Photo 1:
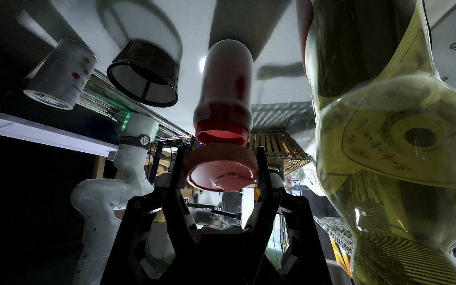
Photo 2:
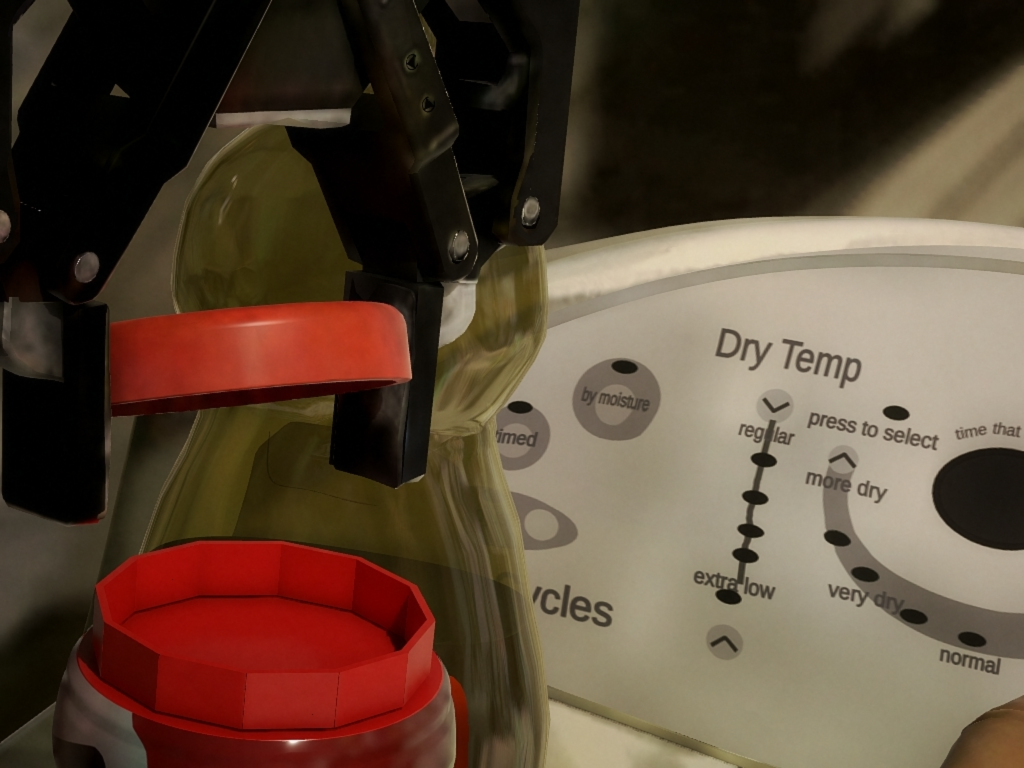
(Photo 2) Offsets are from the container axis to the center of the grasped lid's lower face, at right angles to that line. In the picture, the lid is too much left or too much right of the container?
Too much left
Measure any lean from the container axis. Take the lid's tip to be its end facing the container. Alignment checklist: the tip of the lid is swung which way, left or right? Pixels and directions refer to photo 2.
right
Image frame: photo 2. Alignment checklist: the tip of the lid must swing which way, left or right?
left
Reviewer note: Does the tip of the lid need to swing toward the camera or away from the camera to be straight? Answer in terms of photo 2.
The tip needs to swing 21° away from the camera.
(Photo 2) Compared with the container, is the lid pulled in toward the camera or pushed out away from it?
Pushed out
